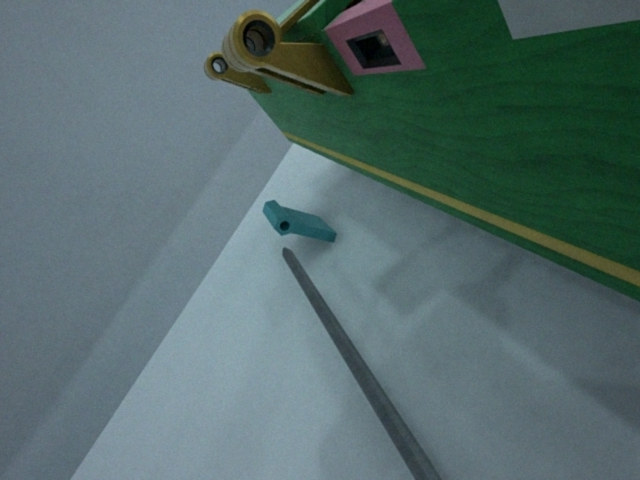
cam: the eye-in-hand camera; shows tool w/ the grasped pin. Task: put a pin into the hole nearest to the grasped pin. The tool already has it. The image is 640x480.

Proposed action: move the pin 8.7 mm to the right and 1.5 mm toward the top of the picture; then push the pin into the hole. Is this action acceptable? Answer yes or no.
No. Swing the pin's tail end 2.8° toward the top of the picture, pivoting on its leading end. Then make that move, and push it straight in.

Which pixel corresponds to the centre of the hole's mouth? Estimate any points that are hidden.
(284, 225)

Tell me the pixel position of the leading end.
(284, 249)

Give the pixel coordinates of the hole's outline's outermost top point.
(284, 220)

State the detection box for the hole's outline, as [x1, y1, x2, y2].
[279, 221, 289, 230]

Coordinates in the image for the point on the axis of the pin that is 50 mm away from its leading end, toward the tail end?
(313, 294)

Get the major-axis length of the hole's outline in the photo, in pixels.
11 px

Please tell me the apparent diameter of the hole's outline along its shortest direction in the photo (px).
10 px

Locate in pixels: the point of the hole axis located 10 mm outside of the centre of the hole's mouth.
(288, 231)

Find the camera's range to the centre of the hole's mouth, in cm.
24.5 cm

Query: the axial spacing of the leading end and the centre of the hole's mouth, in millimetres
33.9 mm

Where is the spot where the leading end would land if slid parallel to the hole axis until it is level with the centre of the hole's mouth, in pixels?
(271, 229)

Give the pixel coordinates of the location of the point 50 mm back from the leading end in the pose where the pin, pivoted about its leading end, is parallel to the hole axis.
(311, 290)
